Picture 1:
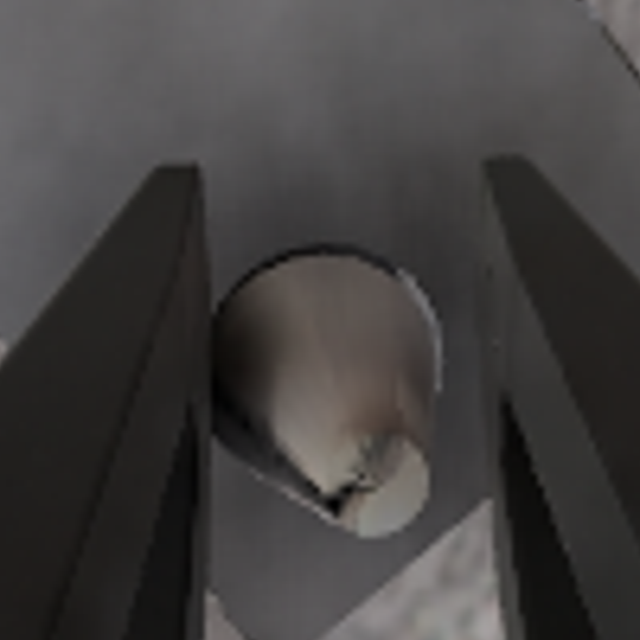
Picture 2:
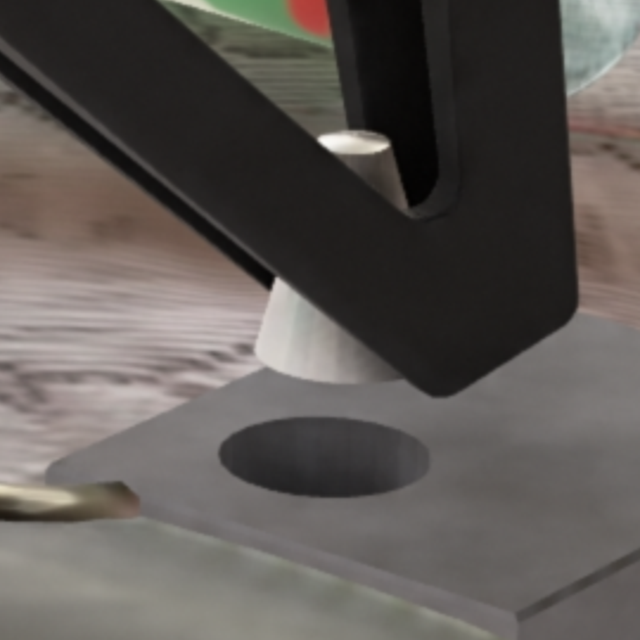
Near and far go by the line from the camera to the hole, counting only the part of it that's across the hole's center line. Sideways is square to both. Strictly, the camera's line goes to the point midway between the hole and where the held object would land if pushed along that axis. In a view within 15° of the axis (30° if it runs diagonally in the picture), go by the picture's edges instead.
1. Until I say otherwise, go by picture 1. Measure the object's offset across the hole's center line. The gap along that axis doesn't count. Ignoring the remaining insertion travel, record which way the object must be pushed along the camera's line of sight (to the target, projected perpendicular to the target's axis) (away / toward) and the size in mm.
Away, 3.1 mm
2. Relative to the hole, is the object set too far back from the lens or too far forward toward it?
Too far forward toward the lens, 3.1 mm.
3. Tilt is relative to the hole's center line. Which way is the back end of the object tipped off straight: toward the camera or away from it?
The back end is tipped away from the camera.
